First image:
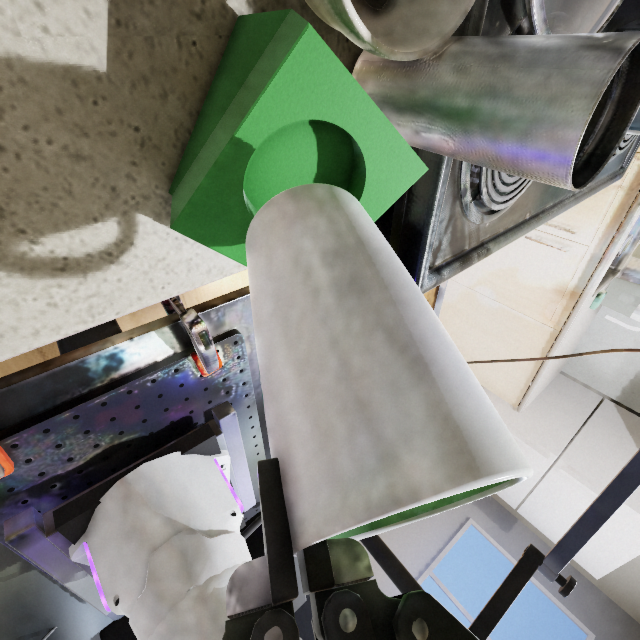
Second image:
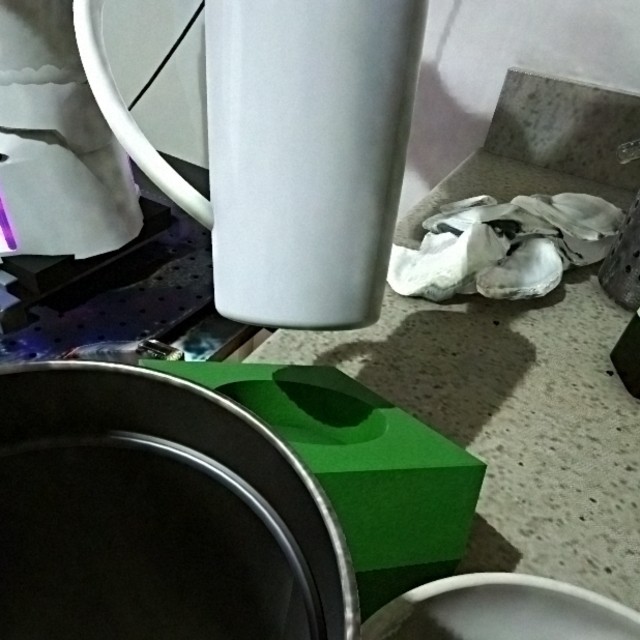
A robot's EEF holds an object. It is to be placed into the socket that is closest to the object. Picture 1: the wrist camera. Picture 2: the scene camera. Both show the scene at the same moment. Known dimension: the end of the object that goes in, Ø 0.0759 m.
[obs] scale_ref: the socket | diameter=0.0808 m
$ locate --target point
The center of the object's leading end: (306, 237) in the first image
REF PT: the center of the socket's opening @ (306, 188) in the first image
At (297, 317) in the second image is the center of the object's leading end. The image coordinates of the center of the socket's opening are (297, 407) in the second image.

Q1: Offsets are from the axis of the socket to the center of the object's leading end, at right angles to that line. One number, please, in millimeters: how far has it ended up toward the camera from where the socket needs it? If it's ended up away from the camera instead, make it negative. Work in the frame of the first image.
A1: -6.8 mm

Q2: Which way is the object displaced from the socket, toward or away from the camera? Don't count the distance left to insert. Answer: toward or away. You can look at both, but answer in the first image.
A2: away

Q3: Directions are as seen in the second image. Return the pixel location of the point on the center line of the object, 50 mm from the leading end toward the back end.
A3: (305, 196)

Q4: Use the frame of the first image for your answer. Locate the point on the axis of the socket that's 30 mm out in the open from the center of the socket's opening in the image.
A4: (317, 213)

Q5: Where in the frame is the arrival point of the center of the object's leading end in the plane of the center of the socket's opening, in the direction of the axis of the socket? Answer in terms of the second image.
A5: (285, 397)

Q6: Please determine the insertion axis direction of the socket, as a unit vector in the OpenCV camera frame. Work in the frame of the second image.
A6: [-0.14, 0.94, 0.30]

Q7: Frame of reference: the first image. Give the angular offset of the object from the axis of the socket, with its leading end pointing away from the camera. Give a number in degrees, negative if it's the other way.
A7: -4

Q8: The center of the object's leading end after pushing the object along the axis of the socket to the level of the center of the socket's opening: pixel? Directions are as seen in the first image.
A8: (293, 204)

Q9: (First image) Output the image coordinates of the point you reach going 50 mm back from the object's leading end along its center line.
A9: (329, 300)
